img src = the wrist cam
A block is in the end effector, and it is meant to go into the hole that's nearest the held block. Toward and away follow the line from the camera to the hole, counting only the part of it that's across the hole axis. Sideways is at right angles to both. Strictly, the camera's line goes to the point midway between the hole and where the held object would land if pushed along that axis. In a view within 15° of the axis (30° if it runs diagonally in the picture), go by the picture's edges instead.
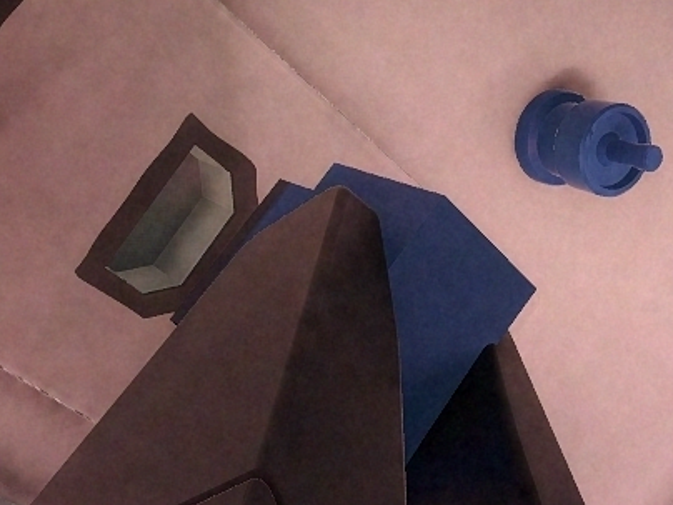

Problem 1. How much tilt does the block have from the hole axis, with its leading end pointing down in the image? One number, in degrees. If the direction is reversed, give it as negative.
+1

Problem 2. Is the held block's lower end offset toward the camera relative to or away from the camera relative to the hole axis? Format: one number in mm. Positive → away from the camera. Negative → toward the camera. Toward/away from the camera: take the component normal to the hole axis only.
-6.1

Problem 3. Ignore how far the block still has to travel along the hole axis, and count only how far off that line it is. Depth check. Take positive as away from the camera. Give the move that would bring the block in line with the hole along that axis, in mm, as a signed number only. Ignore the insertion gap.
+6.1
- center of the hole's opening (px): (180, 227)
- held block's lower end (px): (254, 273)
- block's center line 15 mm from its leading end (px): (331, 313)
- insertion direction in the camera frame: [-0.48, -0.23, 0.85]
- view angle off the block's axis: 28°
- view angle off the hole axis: 24°
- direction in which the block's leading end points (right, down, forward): [-0.49, -0.21, 0.85]
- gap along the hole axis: 33.1 mm
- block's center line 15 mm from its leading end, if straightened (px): (330, 317)
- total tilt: 1°
